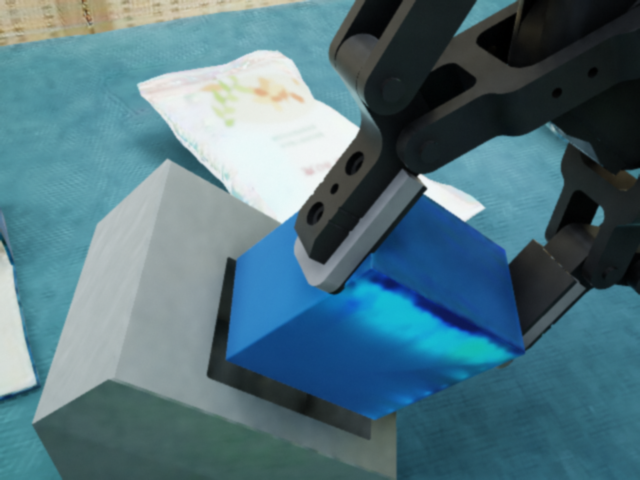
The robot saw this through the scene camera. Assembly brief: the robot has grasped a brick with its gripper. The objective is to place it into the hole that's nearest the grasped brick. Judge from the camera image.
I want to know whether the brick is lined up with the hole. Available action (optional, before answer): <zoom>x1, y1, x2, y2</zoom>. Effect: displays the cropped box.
<zoom>190, 100, 570, 480</zoom>
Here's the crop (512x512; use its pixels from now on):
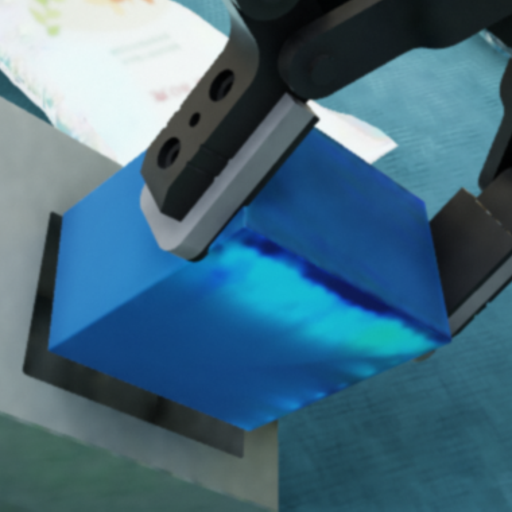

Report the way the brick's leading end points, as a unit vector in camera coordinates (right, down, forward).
[-0.66, 0.46, 0.59]

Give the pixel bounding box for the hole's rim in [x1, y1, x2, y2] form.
[21, 210, 247, 459]

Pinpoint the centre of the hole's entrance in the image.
(149, 337)

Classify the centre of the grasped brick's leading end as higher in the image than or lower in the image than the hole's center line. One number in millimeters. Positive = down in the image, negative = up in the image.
-2

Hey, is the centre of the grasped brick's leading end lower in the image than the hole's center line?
No

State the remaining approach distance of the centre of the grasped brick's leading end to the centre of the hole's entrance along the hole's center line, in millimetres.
3 mm

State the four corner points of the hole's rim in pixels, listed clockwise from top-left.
(50, 210), (247, 310), (244, 459), (21, 373)

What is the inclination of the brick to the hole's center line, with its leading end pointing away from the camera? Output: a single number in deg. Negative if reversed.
-3

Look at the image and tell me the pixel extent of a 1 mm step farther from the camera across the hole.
2.8

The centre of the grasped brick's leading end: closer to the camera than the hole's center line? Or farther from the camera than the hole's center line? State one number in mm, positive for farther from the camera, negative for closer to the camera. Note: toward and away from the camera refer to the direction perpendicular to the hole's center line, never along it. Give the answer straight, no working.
+2

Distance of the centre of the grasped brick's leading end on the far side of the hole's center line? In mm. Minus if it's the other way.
+2

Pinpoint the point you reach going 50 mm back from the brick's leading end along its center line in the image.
(306, 239)

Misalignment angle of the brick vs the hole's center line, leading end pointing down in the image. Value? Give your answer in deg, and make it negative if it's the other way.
+3

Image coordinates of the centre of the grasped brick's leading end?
(157, 325)

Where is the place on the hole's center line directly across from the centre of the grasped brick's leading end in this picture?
(156, 334)

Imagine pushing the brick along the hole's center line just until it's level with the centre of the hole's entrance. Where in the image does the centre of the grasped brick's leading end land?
(150, 328)

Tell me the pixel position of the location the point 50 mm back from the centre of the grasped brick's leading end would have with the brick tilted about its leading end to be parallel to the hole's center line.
(307, 253)

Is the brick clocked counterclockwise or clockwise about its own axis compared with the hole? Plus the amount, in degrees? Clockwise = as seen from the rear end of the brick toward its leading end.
0 deg
